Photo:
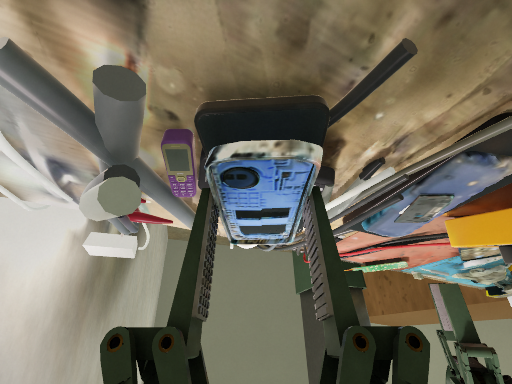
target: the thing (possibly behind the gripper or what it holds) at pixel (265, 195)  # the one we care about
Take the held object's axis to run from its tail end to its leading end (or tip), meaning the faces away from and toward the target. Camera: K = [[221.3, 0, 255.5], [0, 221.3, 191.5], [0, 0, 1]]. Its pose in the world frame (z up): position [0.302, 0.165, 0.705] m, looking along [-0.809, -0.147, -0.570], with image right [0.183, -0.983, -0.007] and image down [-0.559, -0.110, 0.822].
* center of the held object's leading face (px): [263, 204]
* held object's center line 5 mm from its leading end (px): [264, 210]
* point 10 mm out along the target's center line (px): [265, 205]
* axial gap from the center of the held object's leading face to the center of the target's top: 19.7 mm
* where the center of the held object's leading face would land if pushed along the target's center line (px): [263, 182]
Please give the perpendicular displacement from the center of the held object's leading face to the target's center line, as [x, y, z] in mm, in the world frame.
[-17.4, -5.4, 0.0]
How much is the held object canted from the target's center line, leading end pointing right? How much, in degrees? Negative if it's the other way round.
0.0
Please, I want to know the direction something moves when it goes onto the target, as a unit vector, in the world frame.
[0.00, 0.00, -1.00]
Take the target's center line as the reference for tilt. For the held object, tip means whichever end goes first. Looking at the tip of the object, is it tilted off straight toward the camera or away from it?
Toward
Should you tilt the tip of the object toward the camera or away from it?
away
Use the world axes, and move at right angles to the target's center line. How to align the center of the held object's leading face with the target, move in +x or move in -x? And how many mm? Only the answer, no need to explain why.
-x, 17.4 mm
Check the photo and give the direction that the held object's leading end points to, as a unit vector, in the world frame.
[0.07, 0.01, -1.00]
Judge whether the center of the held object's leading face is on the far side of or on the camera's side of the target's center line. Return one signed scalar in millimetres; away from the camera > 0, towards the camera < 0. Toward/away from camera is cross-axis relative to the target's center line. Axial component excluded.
-18.1
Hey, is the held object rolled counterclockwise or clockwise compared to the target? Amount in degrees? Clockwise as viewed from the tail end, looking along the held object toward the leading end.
clockwise, 2.4°
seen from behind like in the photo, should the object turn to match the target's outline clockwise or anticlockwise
anticlockwise
